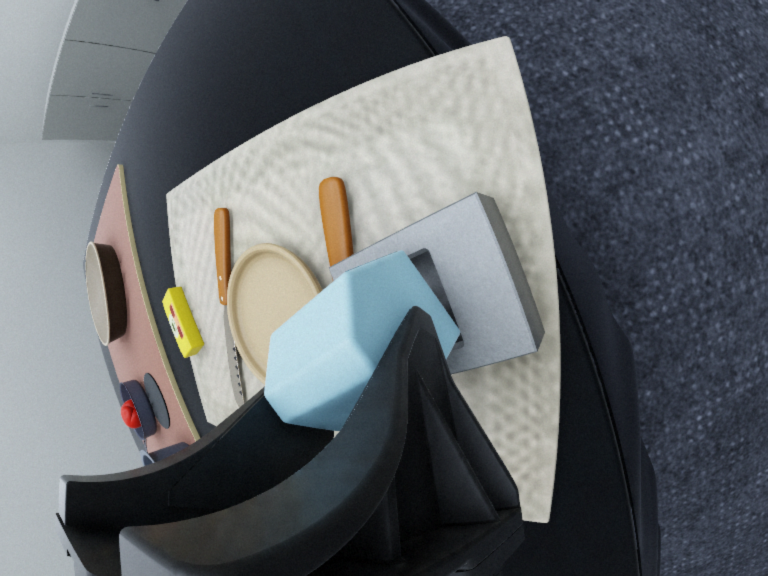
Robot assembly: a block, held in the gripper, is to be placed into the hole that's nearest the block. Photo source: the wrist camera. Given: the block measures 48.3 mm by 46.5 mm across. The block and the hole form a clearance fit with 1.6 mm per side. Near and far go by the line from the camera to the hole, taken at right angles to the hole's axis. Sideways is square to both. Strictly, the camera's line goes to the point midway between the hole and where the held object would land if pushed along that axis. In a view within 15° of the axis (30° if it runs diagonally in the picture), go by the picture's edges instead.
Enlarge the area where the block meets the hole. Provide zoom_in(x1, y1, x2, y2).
zoom_in(250, 150, 560, 460)
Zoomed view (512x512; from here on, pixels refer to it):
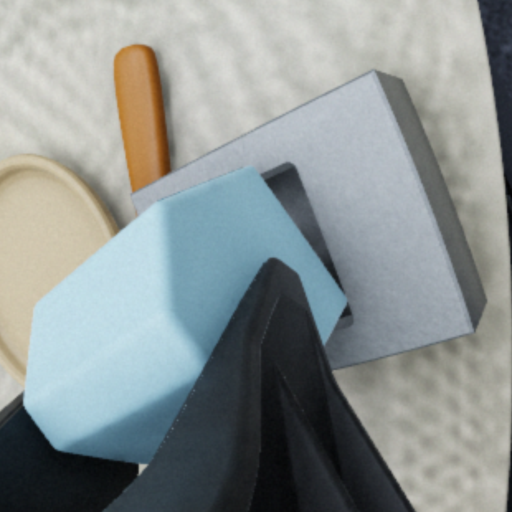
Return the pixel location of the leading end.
(241, 273)
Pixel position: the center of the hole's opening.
(256, 267)
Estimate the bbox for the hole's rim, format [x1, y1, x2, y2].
[168, 159, 356, 360]
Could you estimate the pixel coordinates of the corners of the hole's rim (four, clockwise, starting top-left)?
(168, 217), (292, 159), (356, 325), (223, 360)
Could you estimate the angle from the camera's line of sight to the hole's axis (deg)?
31°
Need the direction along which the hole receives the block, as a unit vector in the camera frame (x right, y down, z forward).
[0.53, -0.15, 0.84]
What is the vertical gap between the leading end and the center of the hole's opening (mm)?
8 mm
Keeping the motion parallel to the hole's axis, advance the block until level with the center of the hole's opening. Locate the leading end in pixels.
(255, 267)
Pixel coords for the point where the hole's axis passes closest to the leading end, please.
(242, 273)
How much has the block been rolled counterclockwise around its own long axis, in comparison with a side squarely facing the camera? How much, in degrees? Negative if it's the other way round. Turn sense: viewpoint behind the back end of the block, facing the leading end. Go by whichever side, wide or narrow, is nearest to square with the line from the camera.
-6
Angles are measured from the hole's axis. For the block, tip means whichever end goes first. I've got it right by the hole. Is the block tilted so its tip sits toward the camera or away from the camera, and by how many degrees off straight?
Tip away from the camera, 6°
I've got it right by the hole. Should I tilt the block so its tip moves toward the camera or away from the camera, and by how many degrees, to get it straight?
Tip toward the camera, 6°
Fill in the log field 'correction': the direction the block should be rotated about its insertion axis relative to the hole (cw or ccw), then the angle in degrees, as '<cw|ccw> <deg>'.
cw 12
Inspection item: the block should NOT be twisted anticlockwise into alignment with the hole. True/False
True
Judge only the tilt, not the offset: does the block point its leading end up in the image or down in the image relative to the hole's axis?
up
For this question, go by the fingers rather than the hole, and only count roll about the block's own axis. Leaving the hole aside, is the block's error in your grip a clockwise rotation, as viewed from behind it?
No
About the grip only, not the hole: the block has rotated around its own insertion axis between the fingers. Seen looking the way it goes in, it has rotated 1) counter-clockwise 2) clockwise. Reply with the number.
1
